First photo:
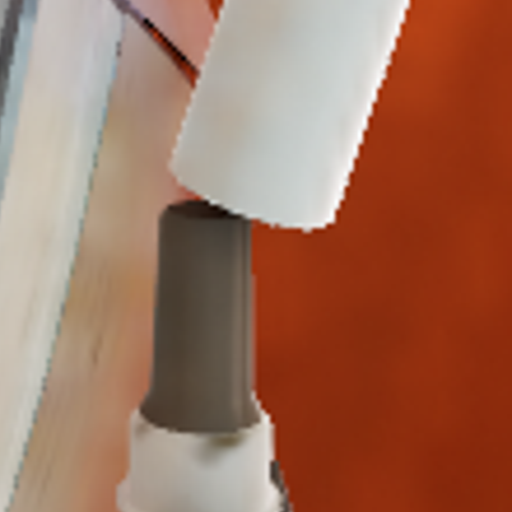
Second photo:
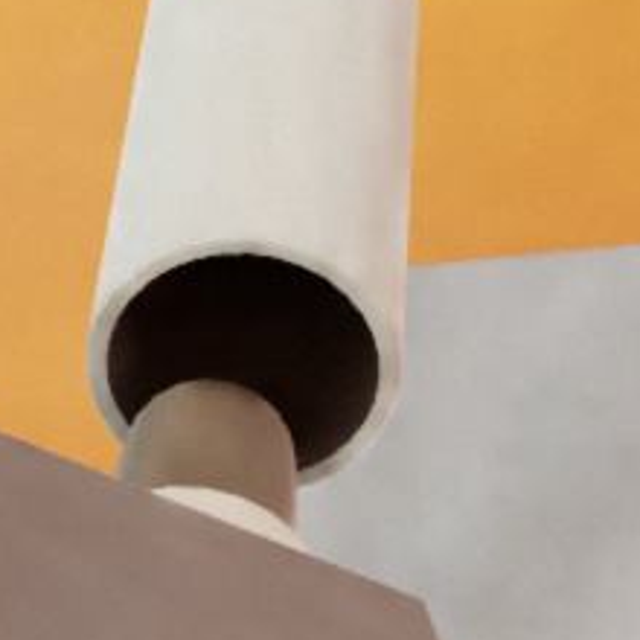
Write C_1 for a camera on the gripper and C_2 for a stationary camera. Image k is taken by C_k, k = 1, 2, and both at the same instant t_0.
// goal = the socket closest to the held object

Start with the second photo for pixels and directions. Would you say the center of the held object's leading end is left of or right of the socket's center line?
Left
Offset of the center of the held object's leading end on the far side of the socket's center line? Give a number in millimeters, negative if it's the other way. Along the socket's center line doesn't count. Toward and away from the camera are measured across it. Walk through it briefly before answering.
The second photo: leading end at [209, 458], socket at [242, 373]
The first photo: leading end at [205, 208], socket at [250, 192]
Let g be the gap along the axis, d the offset away from the second photo's camera, and s the offset to the right in the second photo
s ≈ -1.1 mm
In the second photo it looks 4.1 mm out along the axis: 0.59 g + 0.81 d + 0.01 s = 4.1
In the first photo it looks 2.6 mm out along the axis: 0.96 g - 0.03 d - 0.27 s = 2.6
Solving: g = 2.5 mm, d = 3.3 mm
Answer: 3.3
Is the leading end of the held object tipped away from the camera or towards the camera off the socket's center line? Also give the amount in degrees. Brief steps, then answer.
If it were straight, the held object would be seen about 38° from end-on
It's seen about 21° from end-on
Its tail end leans 38 - 21 = 17° towards the camera, so its leading end points away from the camera
Answer: Away, 17°
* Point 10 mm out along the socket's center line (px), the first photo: [217, 294]
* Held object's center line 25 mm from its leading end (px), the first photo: [199, 478]
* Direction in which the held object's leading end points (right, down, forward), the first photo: [0.02, -0.99, -0.14]
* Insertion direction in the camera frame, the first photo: [0.28, -0.93, -0.22]
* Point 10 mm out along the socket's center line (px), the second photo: [226, 506]
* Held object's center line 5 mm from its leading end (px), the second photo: [203, 498]
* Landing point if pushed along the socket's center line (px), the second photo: [213, 425]
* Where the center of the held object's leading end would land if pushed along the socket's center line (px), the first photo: [214, 182]
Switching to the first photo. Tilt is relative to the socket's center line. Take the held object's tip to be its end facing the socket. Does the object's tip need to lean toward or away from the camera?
It needs to lean toward the camera.
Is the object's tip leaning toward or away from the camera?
It's leaning away from the camera.
